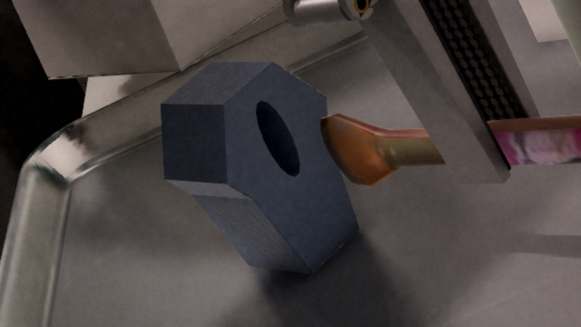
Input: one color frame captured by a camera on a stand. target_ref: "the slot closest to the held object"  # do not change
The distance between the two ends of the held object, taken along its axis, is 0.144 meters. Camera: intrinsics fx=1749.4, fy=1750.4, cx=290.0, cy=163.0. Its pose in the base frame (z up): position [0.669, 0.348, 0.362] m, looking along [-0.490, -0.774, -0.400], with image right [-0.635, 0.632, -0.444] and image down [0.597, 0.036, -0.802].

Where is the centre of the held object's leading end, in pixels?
(331, 151)

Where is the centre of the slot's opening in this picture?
(278, 139)

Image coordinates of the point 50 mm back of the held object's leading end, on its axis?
(421, 147)

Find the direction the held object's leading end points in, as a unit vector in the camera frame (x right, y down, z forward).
[-0.61, 0.03, 0.79]

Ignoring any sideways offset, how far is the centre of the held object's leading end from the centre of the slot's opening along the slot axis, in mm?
34 mm

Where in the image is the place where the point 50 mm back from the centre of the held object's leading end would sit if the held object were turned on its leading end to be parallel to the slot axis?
(423, 156)

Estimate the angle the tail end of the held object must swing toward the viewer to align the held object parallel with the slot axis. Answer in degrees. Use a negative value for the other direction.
-1

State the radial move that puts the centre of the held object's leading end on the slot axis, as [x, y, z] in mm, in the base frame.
[-3.5, 0.0, 2.2]

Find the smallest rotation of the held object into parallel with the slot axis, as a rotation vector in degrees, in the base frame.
[-4, 0, -1]

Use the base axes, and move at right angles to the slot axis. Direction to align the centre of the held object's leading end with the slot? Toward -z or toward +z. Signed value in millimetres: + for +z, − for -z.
+2

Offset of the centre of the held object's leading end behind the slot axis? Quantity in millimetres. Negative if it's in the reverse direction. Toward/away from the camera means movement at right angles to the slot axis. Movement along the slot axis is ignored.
-1

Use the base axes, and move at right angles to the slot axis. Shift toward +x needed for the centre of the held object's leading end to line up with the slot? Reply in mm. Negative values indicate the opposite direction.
-4

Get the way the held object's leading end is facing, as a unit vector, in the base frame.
[0.02, -1.00, -0.06]

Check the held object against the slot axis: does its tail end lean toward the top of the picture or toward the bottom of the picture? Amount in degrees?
up, 4°

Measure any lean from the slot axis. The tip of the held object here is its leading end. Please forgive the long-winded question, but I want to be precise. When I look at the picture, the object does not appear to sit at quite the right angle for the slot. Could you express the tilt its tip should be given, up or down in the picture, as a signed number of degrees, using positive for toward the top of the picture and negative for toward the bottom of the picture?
+4°
